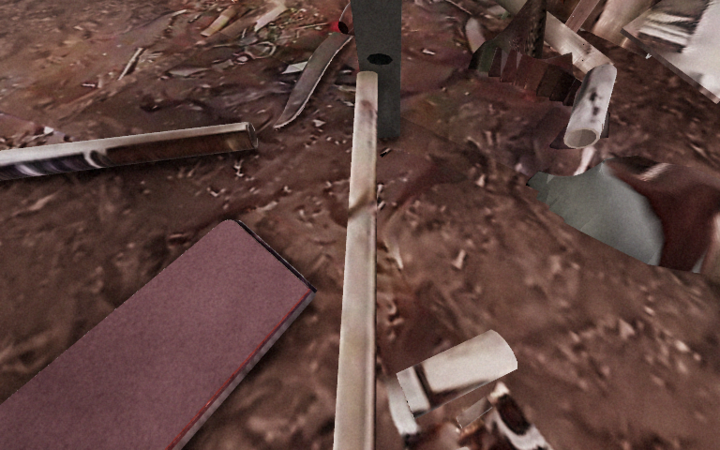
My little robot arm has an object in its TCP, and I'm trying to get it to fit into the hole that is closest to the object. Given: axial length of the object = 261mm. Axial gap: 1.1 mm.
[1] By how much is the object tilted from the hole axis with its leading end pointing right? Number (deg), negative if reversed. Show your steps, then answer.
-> Leading end at x=367, y=74
50 mm back along its center line: x=365, y=126
If it were straight, that would be at x=365, y=125
The difference has a component of 0.4 px left
At about 1.68 px/mm, that's 0.4 / 1.68 = 0.2 mm
Its rear end leans asin(0.2 / 50) = 0° that way
So: 0
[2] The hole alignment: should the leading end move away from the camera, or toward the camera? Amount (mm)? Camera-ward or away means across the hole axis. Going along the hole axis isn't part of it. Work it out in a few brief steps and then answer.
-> Leading end at x=367, y=74, hole at x=379, y=59
Gap along the axis ≈ 1.1 mm
Pushed straight in, it lands at x=367, y=73
Its miss has a component of 13.2 px away from the camera
Scale that way ≈ 1.55 px/mm
Offset = 13.2 / 1.55 = 8.5 mm
So: Toward, 8.5 mm
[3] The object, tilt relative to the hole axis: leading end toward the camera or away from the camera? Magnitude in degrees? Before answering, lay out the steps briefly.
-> Leading end at x=367, y=74
50 mm back along its center line: x=365, y=126
If it were straight, that would be at x=365, y=125
The difference has a component of 0.4 px away from the camera
At about 1.37 px/mm, that's 0.4 / 1.37 = 0.3 mm
Its rear end leans asin(0.3 / 50) = 0° that way
So: 0°
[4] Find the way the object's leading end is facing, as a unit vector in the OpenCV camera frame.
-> [0.03, -0.90, 0.44]
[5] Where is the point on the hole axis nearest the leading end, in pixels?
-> x=379, y=60
